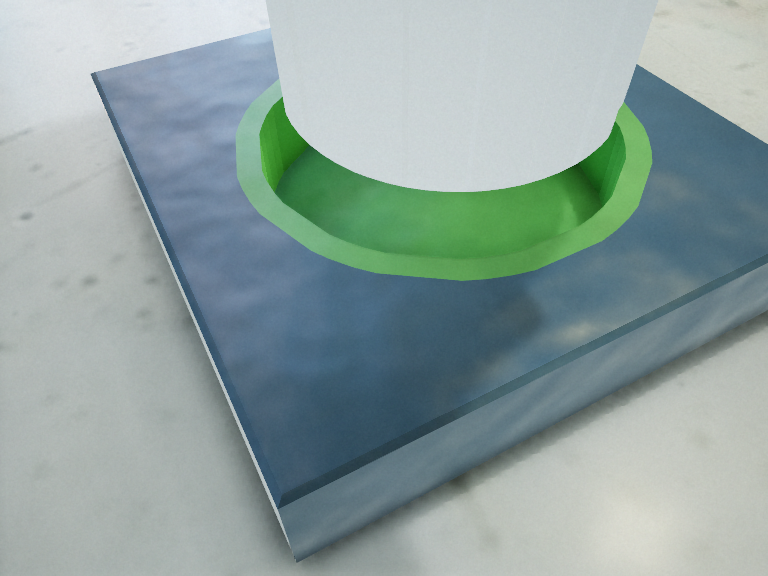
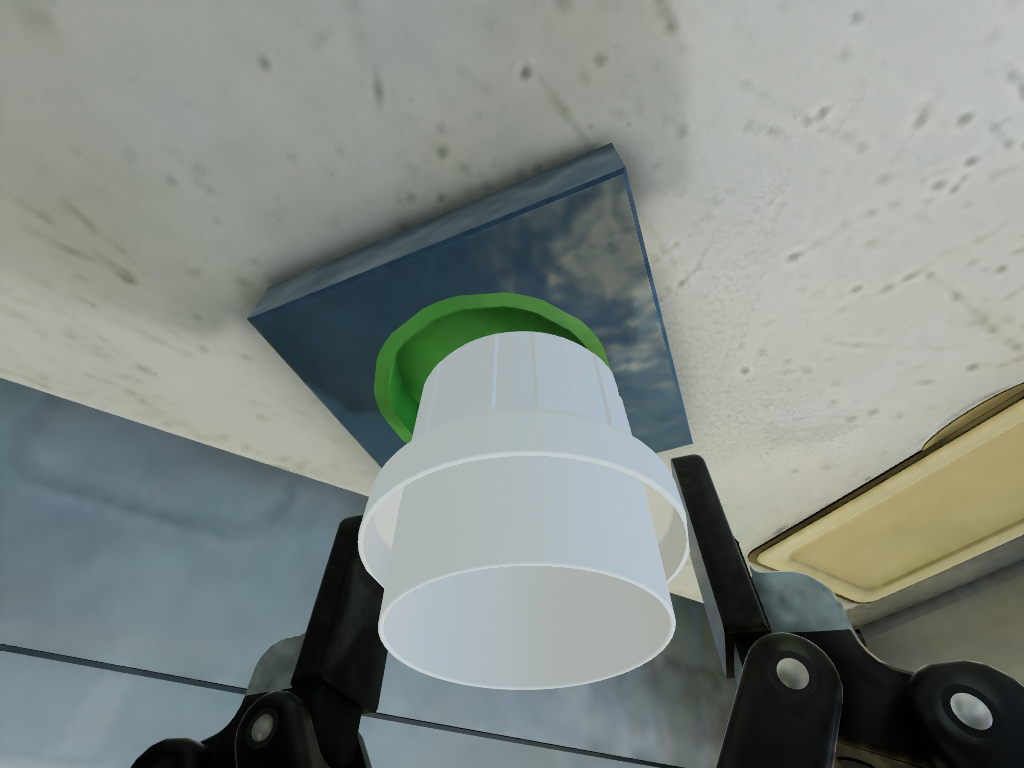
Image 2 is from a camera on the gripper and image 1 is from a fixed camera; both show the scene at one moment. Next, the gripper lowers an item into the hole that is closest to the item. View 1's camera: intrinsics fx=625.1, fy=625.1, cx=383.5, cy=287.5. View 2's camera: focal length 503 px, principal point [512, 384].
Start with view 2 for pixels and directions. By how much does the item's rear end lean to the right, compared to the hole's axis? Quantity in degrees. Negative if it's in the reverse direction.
-1

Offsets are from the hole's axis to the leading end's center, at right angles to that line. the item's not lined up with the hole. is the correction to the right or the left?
to the left

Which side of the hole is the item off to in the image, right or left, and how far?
Right, 7.7 mm

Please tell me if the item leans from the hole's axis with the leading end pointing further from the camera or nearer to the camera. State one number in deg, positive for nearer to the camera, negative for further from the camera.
0

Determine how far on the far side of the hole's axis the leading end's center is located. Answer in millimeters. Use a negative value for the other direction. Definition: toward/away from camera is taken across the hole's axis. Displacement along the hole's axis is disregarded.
3.0

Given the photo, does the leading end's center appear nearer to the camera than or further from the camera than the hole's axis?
further
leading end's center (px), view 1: [448, 89]
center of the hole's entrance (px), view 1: [439, 130]
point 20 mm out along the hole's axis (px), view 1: [445, 14]
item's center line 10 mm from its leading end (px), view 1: [452, 34]
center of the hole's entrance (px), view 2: [494, 395]
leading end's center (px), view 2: [520, 409]
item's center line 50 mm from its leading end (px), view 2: [524, 568]
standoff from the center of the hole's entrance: 3.1 mm
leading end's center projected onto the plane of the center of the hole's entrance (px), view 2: [520, 402]
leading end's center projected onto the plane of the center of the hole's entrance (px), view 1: [447, 104]

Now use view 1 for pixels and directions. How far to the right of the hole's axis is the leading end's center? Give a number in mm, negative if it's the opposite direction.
1.2
